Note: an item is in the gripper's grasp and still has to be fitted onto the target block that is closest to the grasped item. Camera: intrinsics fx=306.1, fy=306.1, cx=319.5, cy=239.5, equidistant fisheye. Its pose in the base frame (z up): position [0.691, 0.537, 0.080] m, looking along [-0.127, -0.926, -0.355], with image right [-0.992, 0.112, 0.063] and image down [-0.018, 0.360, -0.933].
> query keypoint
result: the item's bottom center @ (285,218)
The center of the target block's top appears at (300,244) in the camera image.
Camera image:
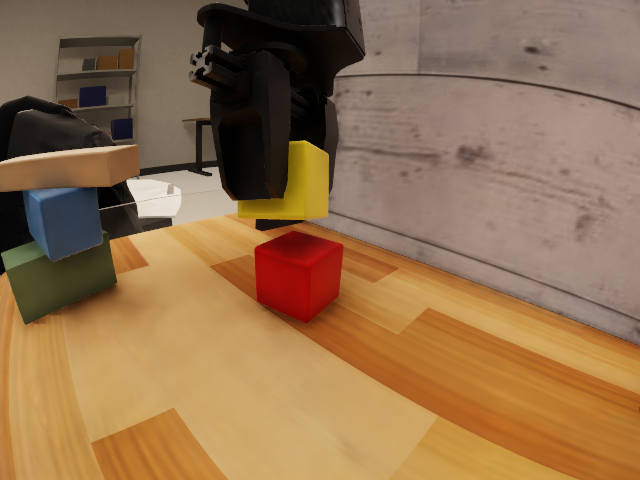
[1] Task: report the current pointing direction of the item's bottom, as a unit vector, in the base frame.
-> [-0.02, 0.26, -0.97]

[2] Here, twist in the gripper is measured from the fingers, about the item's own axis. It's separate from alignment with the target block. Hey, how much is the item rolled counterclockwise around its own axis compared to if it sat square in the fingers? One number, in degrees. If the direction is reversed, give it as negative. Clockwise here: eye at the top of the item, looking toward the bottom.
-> 6

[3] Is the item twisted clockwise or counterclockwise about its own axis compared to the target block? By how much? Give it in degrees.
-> Counterclockwise, 13 degrees

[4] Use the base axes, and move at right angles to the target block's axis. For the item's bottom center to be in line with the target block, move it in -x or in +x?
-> -x

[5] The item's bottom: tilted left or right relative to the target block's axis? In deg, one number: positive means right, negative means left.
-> 2

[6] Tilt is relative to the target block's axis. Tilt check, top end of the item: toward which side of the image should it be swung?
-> Right

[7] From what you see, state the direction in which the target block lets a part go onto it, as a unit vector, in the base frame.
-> [0.00, 0.00, -1.00]

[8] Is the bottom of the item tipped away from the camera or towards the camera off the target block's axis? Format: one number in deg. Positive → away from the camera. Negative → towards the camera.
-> -15

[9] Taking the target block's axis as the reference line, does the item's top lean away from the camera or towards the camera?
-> Away

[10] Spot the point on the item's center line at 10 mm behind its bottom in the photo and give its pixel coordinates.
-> (285,194)

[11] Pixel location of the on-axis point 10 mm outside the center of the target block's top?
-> (301,223)

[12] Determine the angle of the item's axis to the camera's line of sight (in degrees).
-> 88 degrees

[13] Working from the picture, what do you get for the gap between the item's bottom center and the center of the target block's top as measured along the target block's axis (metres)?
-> 0.013 m

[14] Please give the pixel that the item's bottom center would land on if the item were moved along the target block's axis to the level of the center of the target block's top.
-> (284,245)

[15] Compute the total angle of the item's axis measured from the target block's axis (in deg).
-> 15 degrees
